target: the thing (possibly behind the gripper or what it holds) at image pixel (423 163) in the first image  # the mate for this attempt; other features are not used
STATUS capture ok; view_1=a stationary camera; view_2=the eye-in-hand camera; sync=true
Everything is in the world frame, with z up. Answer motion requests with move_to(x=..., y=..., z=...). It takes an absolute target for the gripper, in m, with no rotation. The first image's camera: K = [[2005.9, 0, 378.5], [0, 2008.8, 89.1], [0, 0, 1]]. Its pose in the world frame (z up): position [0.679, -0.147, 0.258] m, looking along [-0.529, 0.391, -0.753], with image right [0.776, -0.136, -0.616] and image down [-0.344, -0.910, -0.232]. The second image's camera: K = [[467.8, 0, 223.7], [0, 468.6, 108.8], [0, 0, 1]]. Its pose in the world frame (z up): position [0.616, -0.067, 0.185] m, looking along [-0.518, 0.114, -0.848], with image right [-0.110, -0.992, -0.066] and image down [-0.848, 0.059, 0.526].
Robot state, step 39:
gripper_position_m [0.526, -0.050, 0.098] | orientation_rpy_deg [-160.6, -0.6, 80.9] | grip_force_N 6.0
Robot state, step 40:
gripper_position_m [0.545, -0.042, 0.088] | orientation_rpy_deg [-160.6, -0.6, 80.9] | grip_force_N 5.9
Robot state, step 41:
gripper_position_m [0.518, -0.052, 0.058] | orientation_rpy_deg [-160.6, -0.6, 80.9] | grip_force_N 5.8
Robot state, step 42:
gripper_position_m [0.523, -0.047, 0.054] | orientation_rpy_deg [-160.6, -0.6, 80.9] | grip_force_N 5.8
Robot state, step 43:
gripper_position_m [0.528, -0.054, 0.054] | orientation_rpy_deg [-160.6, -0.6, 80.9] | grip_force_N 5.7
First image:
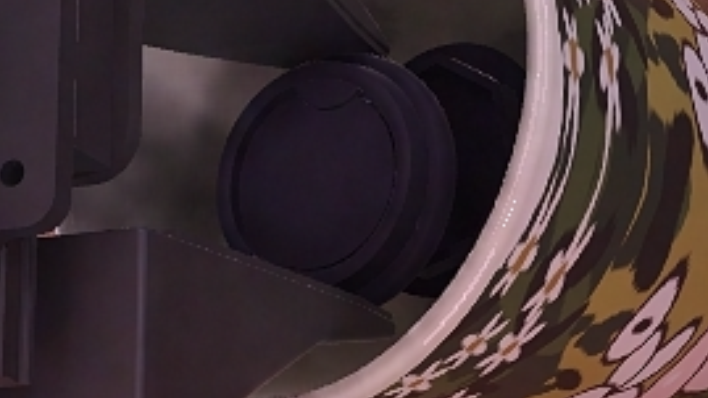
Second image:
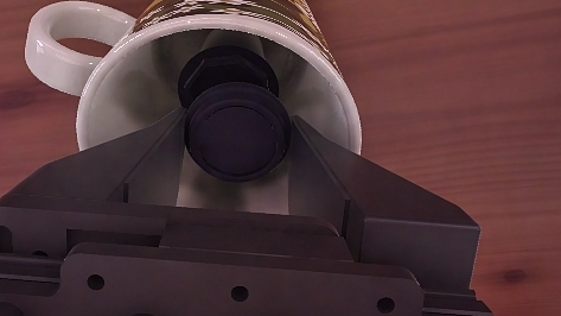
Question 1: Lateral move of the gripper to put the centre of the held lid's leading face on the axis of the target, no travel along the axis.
move_to(x=0.535, y=-0.051, z=0.054)
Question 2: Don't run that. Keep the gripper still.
move_to(x=0.528, y=-0.054, z=0.054)
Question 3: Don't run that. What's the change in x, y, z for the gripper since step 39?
[0.002, -0.004, -0.044]
